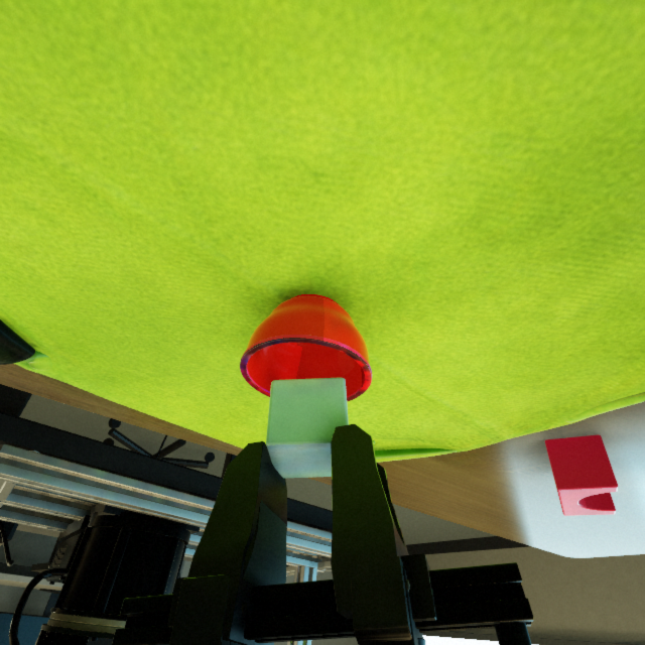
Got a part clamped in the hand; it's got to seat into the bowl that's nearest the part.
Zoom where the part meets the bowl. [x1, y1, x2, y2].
[180, 310, 450, 580]
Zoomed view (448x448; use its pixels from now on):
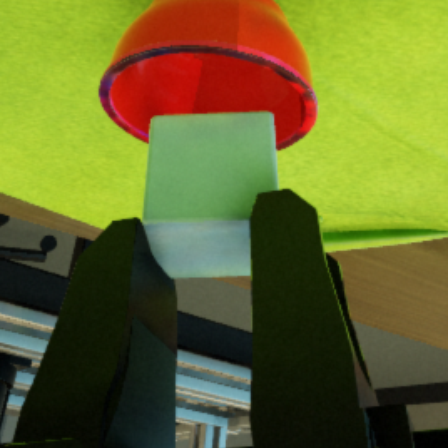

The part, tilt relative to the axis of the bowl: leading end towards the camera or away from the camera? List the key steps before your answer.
Leading end at [215, 144]
20 mm back along its center line: [215, 233]
If it were straight, that would be at [205, 238]
The difference has a component of 4.5 px towards the camera
At about 1.85 px/mm, that's 4.5 / 1.85 = 2.4 mm
Its tail end leans asin(2.4 / 20) = 7° that way, so its leading end points away from the camera
Answer: Away

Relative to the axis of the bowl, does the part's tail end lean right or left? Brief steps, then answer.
Leading end at [215, 144]
20 mm back along its center line: [215, 233]
If it were straight, that would be at [205, 238]
The difference has a component of 9.3 px right
At about 5.25 px/mm, that's 9.3 / 5.25 = 1.8 mm
Its tail end leans asin(1.8 / 20) = 5° that way, so its leading end points left
Answer: Right

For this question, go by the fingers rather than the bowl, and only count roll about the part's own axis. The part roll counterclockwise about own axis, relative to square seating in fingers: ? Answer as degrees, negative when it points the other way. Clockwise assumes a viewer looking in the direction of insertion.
-14

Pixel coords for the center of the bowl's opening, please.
[207, 110]

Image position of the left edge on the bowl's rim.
[109, 98]

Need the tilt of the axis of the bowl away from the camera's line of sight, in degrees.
60

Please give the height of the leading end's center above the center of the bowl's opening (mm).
7.8

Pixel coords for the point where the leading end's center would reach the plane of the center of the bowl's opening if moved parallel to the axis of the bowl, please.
[219, 111]
